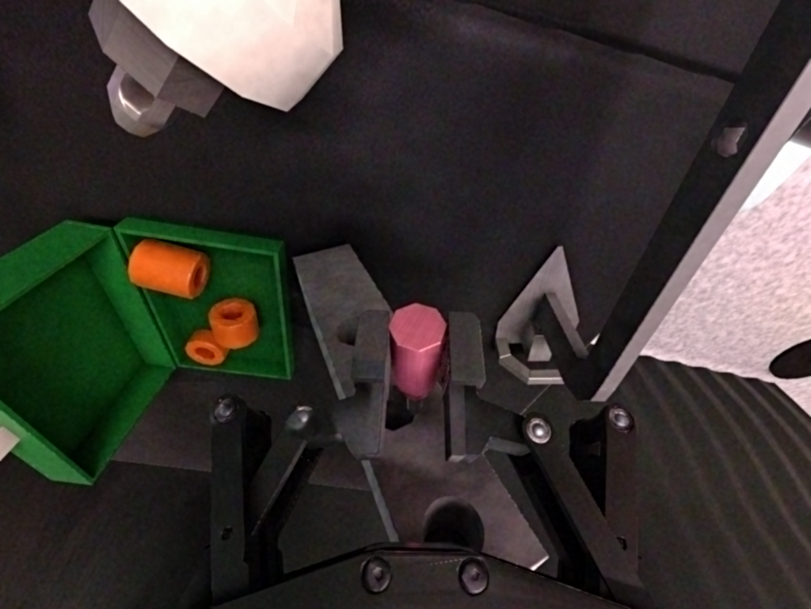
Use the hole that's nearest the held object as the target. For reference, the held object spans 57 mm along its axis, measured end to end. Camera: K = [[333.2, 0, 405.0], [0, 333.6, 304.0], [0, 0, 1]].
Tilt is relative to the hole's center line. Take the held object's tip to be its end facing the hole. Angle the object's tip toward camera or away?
toward
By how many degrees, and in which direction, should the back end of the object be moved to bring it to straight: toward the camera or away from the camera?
9°, away from the camera
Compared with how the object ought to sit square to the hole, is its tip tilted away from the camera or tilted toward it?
Away from the camera
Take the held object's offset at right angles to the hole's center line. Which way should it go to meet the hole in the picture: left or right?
Left
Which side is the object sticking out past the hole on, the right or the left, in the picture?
right
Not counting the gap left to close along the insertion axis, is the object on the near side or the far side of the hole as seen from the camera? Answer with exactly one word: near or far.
near
